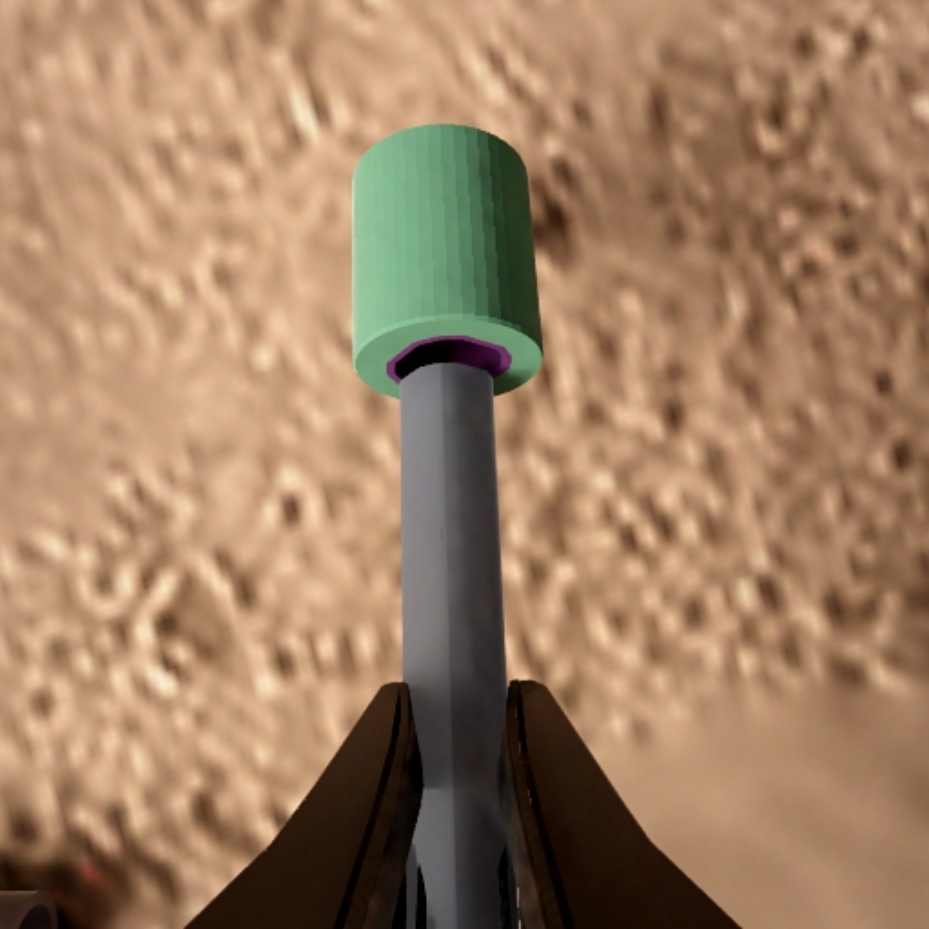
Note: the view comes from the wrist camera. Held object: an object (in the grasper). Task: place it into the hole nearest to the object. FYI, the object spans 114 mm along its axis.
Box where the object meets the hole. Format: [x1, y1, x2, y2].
[200, 190, 660, 650]
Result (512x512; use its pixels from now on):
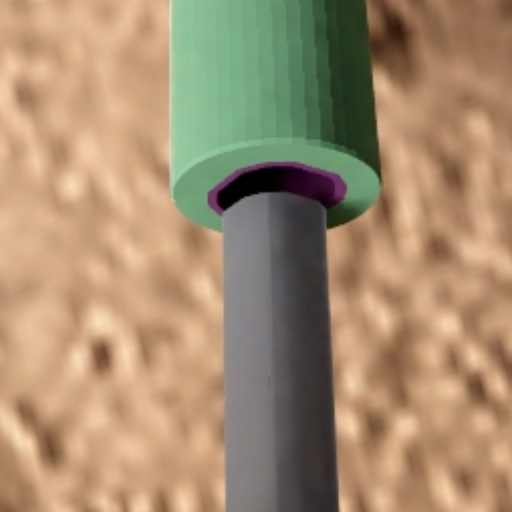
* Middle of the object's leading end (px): [273, 215]
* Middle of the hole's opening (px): [276, 196]
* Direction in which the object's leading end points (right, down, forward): [-0.03, -0.95, 0.32]
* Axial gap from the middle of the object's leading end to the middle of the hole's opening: 1 mm
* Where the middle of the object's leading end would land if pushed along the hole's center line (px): [273, 211]
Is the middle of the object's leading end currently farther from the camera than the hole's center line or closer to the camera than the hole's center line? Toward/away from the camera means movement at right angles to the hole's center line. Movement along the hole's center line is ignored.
Farther
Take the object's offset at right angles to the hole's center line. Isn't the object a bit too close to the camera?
No
